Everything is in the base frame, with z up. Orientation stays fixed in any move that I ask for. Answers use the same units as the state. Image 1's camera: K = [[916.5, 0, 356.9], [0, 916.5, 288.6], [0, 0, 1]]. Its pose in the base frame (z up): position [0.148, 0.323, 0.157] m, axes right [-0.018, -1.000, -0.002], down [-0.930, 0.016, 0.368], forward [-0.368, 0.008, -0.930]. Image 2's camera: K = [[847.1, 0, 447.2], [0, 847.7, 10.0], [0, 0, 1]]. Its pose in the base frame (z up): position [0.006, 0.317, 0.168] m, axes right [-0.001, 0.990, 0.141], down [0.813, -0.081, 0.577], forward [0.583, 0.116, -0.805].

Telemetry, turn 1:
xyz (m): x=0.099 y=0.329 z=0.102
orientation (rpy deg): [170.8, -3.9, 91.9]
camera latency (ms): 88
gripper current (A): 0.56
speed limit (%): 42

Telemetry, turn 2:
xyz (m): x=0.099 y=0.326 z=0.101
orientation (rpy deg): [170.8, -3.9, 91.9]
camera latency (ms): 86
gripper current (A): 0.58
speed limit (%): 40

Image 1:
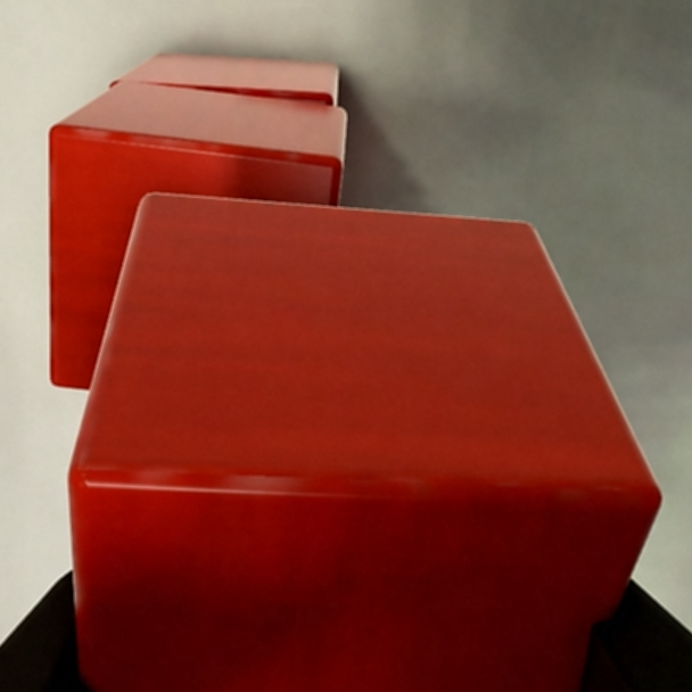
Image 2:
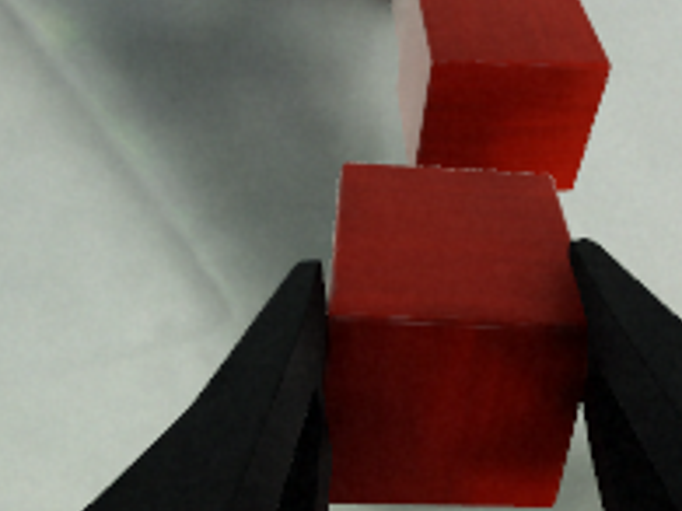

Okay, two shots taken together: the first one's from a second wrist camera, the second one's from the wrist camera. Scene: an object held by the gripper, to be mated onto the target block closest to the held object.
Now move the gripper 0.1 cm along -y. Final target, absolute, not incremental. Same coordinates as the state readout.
x=0.099 y=0.325 z=0.101
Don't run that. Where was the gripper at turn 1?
x=0.099 y=0.329 z=0.102
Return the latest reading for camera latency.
86 ms
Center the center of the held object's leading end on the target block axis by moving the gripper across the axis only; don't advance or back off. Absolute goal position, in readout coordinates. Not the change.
x=0.098 y=0.342 z=0.101
